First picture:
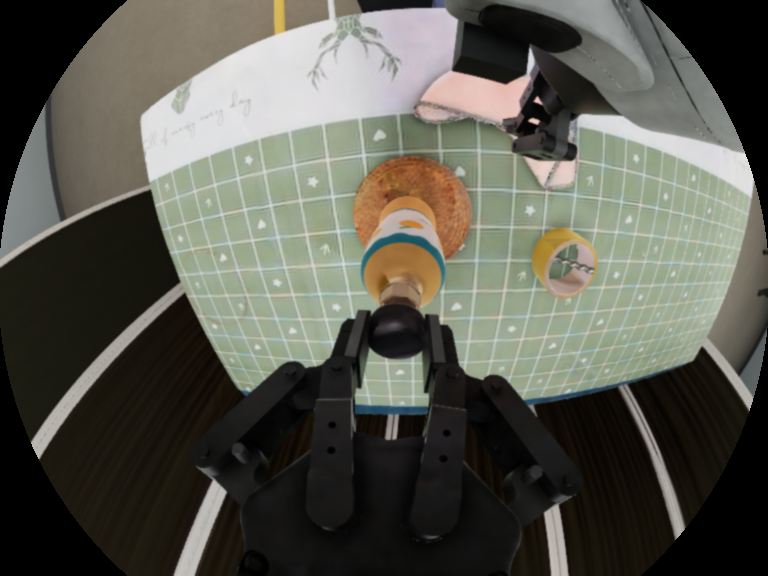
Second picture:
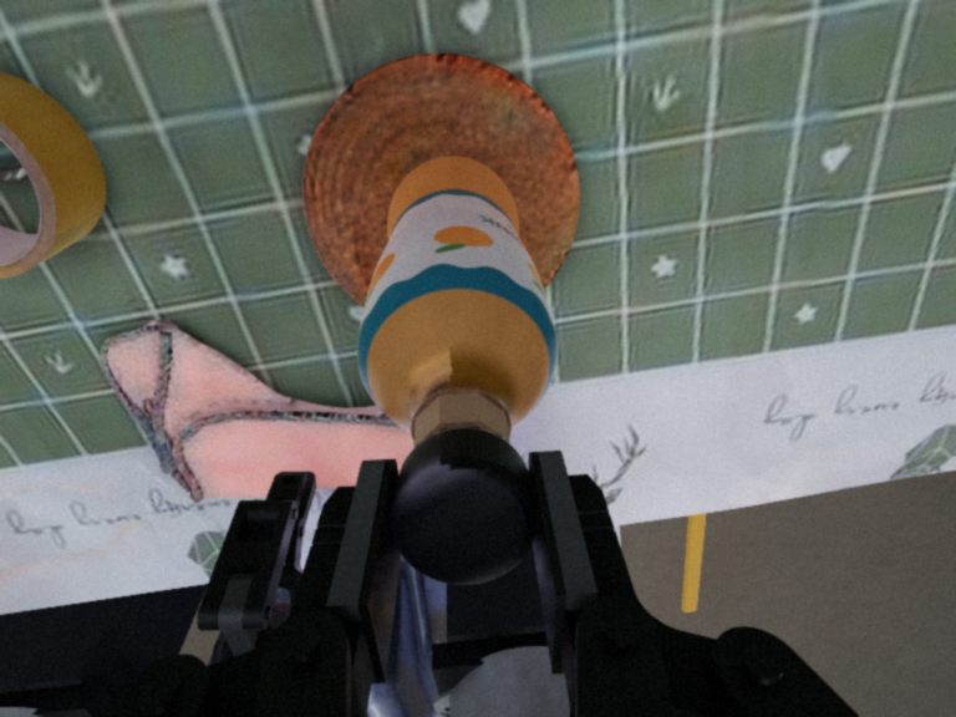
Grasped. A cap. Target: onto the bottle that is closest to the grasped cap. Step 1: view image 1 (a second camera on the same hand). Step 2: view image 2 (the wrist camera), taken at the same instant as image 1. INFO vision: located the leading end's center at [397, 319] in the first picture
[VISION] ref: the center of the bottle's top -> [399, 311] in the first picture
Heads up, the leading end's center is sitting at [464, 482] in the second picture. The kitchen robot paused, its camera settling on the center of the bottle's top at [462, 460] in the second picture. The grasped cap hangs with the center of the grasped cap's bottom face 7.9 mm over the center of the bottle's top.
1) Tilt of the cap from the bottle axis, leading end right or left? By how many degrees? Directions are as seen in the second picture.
right, 1 degree
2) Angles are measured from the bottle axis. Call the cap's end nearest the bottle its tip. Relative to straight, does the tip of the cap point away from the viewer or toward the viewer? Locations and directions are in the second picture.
away
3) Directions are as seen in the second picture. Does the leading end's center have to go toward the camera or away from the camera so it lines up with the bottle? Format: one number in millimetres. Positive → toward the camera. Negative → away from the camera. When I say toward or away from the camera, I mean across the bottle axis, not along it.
-0.3
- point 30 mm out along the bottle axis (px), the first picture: [395, 346]
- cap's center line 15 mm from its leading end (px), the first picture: [396, 341]
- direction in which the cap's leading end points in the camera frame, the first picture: [0.10, -0.68, 0.73]
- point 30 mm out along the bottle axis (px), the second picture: [466, 564]
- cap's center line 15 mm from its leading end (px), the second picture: [464, 521]
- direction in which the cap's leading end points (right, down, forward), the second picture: [-0.03, -0.32, 0.95]
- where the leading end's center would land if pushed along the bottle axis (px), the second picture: [463, 459]
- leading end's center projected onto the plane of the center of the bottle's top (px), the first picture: [398, 311]
